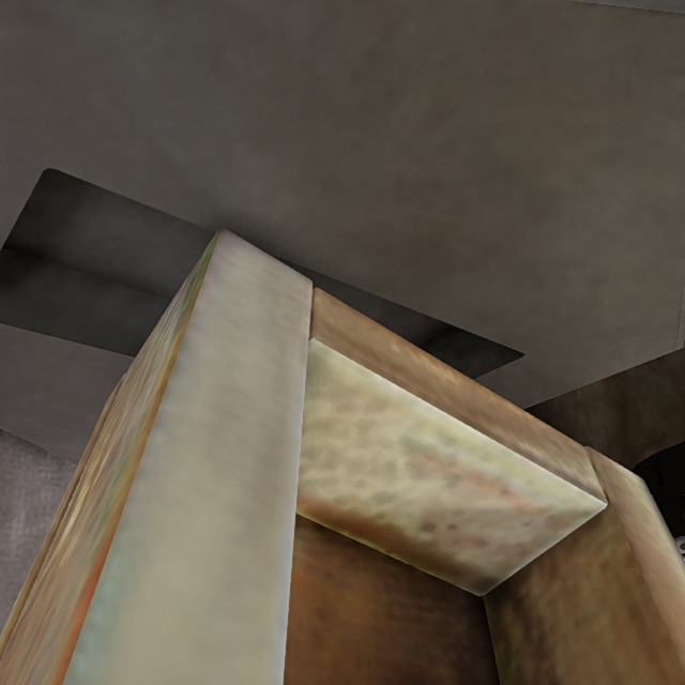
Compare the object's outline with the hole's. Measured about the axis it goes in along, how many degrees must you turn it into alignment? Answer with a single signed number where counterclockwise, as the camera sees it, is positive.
-2 degrees

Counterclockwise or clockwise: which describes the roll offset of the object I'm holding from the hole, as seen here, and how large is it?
Counterclockwise, 2°.

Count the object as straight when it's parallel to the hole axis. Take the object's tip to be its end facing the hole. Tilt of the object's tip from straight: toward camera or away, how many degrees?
Away, 27°

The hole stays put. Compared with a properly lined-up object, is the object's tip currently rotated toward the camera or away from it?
The tip is rotated 27° away from the camera.

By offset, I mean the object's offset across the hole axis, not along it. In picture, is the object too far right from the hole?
Yes

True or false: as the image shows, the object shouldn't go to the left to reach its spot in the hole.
False

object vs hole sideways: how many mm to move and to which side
19.1 mm, left

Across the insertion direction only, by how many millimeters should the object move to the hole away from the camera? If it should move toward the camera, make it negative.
-2.7 mm

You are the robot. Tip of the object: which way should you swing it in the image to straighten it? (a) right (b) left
b

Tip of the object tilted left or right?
Right

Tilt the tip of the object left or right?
Left
